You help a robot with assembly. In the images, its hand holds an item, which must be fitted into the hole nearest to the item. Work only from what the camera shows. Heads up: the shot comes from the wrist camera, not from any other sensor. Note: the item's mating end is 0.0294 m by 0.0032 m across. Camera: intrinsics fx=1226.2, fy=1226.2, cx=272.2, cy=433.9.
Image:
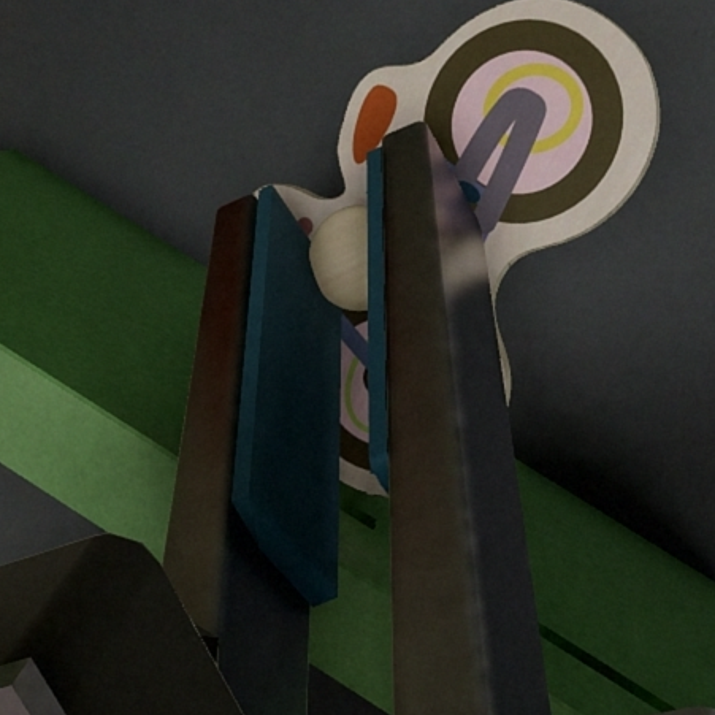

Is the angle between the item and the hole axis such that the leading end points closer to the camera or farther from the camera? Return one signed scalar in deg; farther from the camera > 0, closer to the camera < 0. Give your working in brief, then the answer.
Leading end at (338, 477)
50 mm back along its center line: (527, 168)
If it were straight, that would be at (527, 170)
The difference has a component of 2.4 px farther from the camera
At about 0.81 px/mm, that's 2.4 / 0.81 = 3.0 mm
Its tail end leans asin(3.0 / 50) = 3° that way, so its leading end points closer to the camera
Answer: -3
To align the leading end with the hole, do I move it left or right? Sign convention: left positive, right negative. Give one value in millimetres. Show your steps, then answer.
Leading end at (338, 477), hole at (286, 469)
Gap along the axis ≈ 2.5 mm
Pushed straight in, it lands at (330, 490)
Its miss has a component of 48.5 px right
Scale that way ≈ 6.94 px/mm
Offset = 48.5 / 6.94 = 7.0 mm
Answer: 7.0
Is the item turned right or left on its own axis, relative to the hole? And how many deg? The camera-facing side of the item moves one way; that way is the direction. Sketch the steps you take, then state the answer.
Across its leading end, its midline runs from (301, 451) to (376, 503)
Matched to the hole, that would run from (299, 452) to (378, 501)
So it's rolled about 8° left
Answer: 8 degrees left
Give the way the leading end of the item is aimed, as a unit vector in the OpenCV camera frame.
[-0.48, 0.82, 0.32]
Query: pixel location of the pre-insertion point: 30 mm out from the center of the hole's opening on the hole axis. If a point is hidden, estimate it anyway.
(391, 292)
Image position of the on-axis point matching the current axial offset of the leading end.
(294, 455)
